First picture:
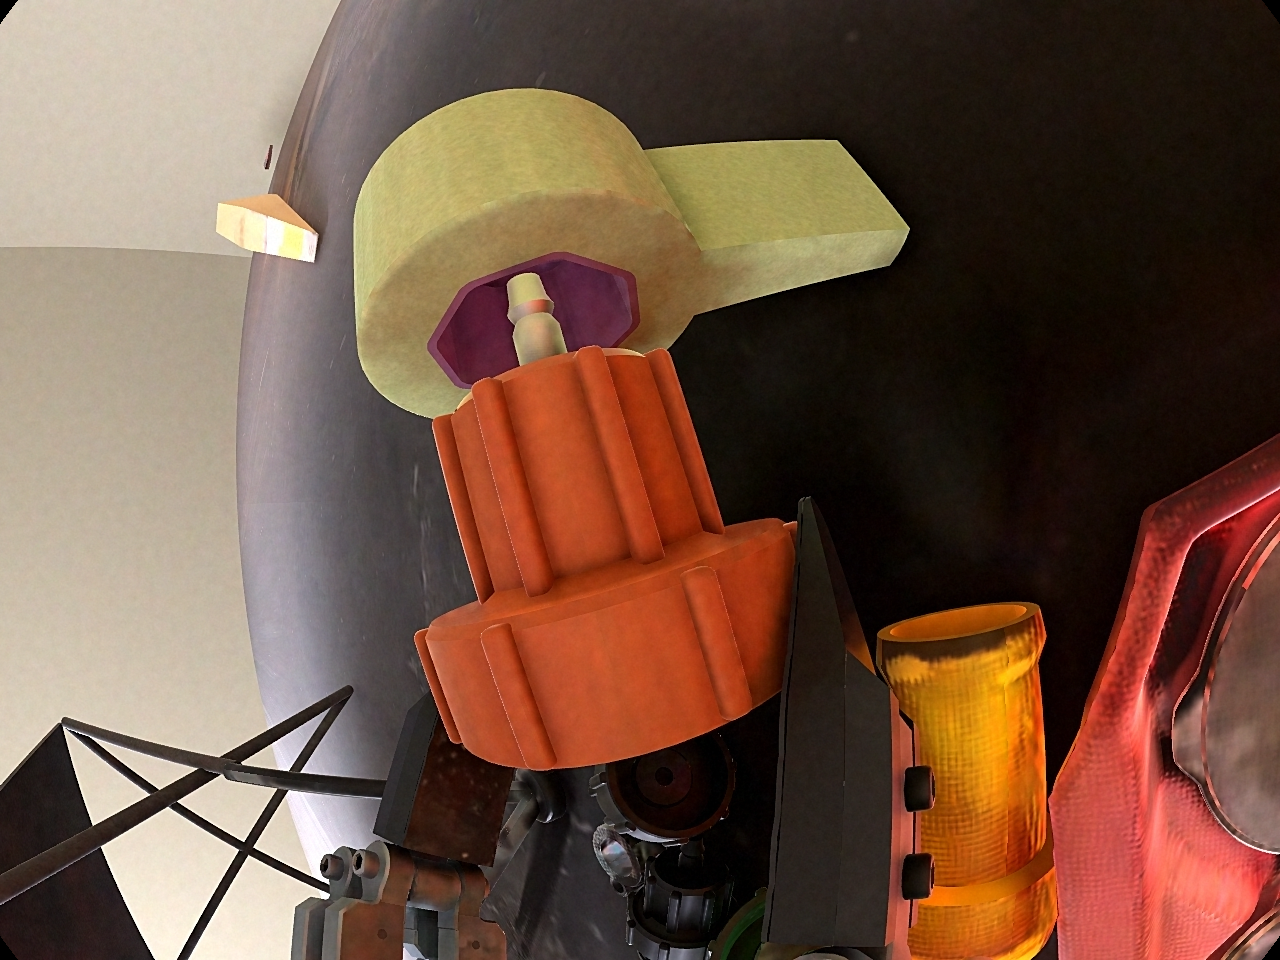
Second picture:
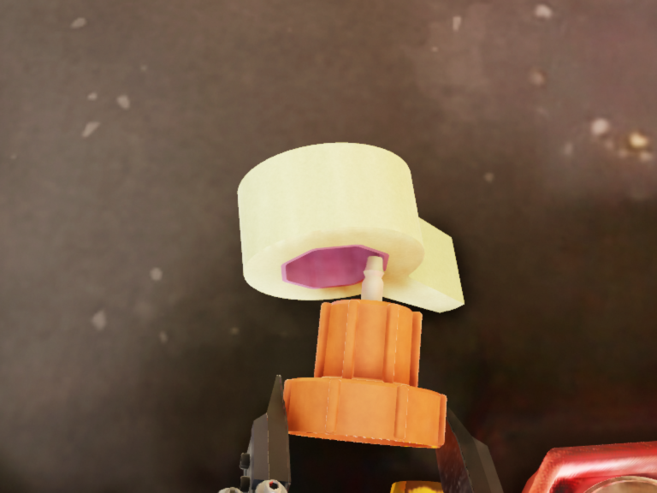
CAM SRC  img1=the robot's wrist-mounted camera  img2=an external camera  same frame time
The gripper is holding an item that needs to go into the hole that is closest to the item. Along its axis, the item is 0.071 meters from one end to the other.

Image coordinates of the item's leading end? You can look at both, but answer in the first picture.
(523, 281)
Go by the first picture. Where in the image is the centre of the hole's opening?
(538, 333)
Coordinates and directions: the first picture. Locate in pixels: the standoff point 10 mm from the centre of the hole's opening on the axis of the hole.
(549, 371)
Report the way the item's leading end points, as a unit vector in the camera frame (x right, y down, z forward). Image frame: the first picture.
[-0.29, -0.96, 0.06]
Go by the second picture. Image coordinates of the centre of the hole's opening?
(334, 268)
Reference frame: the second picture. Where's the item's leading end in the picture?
(375, 258)
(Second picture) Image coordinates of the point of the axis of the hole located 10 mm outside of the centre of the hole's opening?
(337, 290)
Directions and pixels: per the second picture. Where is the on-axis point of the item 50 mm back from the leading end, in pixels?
(364, 383)
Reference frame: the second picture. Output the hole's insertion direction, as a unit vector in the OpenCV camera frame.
[-0.11, -0.91, 0.40]
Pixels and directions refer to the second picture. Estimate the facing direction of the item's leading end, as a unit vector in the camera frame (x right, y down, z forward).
[0.10, -0.96, 0.27]
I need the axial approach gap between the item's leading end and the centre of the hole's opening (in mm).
3.0 mm
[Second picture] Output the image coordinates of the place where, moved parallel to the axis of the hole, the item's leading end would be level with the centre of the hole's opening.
(373, 251)
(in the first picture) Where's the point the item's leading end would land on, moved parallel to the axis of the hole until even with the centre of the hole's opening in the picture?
(519, 269)
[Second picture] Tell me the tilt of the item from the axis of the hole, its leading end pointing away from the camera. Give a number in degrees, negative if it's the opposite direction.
-7.4
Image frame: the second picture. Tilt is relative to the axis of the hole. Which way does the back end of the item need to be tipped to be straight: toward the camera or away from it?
The back end needs to be tipped toward the camera.
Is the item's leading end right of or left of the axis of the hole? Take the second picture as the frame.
Right
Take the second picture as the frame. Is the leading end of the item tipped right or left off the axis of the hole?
Right
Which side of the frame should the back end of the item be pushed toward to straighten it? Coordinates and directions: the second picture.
Right
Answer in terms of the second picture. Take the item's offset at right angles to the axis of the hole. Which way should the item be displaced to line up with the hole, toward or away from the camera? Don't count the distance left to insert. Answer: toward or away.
away
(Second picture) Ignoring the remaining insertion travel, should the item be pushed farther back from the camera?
Yes.
